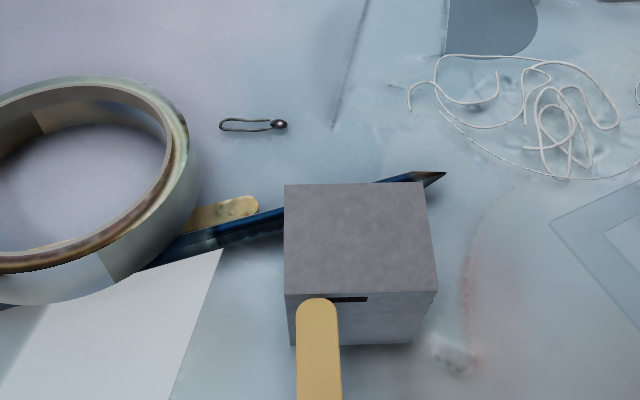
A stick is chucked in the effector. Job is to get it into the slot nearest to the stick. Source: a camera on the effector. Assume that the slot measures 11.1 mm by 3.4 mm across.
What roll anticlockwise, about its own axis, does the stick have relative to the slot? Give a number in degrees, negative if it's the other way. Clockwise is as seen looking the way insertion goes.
7
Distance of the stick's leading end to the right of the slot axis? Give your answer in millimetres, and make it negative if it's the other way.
-6.9
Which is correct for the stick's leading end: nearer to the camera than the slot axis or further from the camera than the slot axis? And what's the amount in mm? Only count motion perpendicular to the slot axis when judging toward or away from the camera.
3.2 mm nearer
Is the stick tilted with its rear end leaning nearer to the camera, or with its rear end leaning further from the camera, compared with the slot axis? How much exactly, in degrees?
6° nearer
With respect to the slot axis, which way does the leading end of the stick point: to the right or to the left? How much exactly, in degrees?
1° left
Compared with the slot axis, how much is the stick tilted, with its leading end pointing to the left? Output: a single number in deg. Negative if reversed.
1
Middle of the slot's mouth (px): (344, 299)
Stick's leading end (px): (316, 299)
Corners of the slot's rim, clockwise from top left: (322, 297), (368, 296), (366, 301), (322, 302)
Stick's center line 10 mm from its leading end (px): (317, 339)
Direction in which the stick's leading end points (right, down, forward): [-0.04, -0.79, 0.62]
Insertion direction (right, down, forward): [-0.03, -0.85, 0.53]
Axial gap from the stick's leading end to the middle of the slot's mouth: 0.9 mm
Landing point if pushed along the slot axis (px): (315, 295)
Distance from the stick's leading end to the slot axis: 7.6 mm
